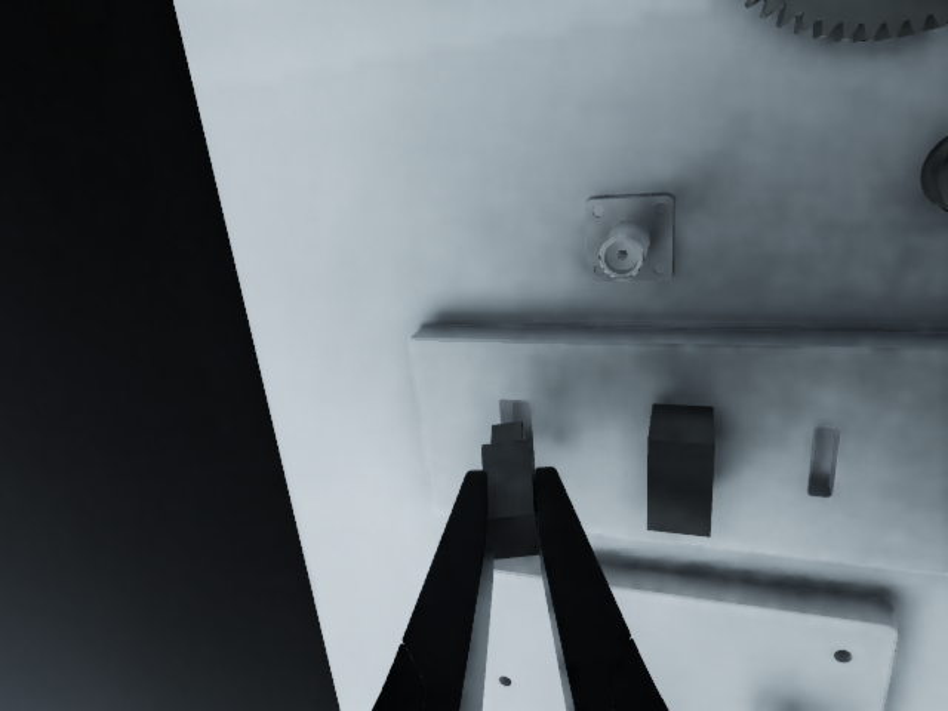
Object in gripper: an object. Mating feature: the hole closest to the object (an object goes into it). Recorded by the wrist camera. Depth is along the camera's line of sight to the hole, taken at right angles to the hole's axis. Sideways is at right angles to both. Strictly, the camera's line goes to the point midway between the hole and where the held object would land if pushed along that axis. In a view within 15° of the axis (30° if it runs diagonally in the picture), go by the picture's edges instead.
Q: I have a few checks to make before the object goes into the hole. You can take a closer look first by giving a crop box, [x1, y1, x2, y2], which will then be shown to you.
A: [380, 350, 590, 560]
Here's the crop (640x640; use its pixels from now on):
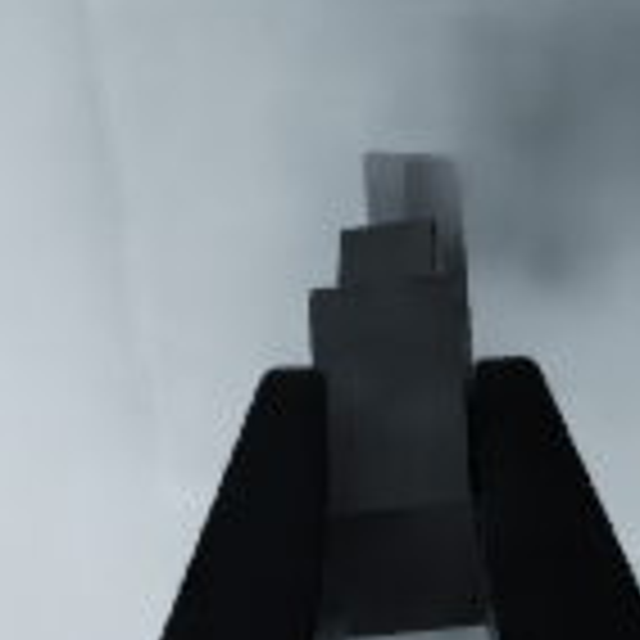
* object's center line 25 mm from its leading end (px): [408, 564]
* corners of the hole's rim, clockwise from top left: [361, 151], [459, 156], [474, 379], [381, 371]
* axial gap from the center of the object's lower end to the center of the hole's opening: 10 mm
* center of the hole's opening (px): [419, 267]
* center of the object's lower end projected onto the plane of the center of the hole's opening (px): [439, 266]
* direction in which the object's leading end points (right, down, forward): [0.05, -0.43, 0.90]
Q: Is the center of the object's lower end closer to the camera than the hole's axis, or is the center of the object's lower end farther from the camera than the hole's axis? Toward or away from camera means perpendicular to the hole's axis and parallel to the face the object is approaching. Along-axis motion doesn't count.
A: closer
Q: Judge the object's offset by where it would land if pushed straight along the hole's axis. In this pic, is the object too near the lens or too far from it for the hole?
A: Too near
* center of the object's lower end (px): [407, 330]
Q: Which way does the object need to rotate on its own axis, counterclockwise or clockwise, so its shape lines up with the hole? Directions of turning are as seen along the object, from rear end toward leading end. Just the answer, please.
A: clockwise
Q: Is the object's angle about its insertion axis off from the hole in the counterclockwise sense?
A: Yes.
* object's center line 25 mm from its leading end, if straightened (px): [304, 539]
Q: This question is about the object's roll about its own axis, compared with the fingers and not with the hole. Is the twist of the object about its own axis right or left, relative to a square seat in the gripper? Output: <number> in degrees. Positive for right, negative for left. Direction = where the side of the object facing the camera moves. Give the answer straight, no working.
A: -6
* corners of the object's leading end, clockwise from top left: [339, 229], [433, 216], [472, 427], [383, 438]
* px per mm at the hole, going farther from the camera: 10.9
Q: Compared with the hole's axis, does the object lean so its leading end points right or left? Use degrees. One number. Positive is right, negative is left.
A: -15
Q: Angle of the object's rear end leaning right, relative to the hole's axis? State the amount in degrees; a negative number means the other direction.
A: 15
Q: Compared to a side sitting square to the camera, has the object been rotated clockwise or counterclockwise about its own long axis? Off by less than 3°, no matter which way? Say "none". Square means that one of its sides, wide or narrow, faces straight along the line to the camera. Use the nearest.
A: counterclockwise
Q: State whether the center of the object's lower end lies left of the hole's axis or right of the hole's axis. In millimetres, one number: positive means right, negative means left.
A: 1
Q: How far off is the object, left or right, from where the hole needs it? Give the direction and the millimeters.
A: 1 mm right
